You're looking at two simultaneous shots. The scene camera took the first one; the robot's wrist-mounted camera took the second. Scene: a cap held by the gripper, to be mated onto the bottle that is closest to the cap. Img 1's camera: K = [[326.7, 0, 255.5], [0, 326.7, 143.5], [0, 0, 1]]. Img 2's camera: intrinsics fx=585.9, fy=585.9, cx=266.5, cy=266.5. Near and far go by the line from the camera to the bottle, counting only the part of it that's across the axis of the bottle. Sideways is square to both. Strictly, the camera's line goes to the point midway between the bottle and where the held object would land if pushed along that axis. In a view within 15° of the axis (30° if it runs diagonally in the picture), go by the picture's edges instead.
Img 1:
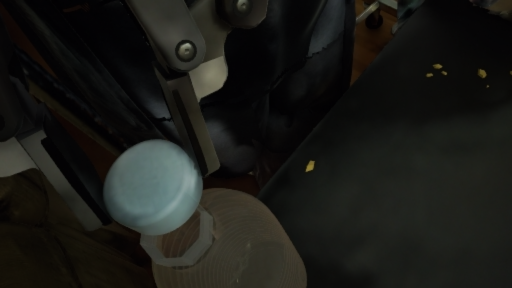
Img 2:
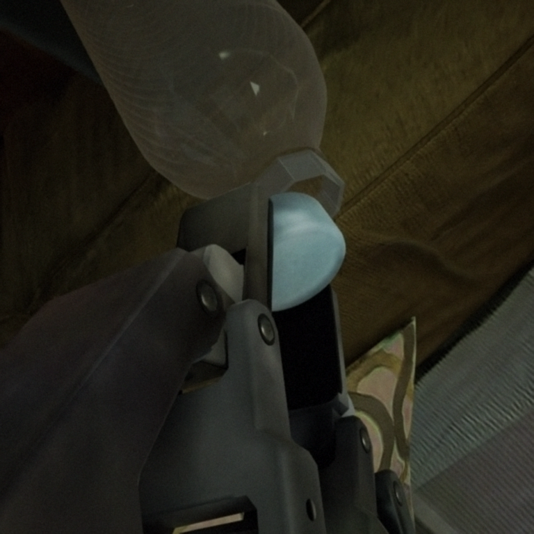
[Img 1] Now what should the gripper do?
Move the cap 8 mm toward the bottom of the picture and 9 mm to the near side. Then guide it straight on.
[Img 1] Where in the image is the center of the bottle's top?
(172,227)
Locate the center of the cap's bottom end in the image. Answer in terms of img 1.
(162,192)
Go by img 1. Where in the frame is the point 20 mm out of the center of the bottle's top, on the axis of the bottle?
(142,210)
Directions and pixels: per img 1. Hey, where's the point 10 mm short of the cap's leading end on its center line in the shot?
(148,181)
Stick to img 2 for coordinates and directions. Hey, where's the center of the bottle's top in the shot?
(305,208)
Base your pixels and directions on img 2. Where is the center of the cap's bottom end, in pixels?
(272,238)
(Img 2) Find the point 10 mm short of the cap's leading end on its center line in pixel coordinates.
(289,264)
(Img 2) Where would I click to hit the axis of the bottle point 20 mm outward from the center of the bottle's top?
(342,260)
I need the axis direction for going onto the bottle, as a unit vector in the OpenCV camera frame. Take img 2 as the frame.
[-0.42, -0.69, 0.60]
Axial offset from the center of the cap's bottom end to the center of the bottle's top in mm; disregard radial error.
4 mm
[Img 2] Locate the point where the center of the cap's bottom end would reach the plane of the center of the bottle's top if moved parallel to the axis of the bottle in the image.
(265,227)
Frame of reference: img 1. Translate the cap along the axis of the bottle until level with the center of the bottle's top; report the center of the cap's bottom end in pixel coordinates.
(167,196)
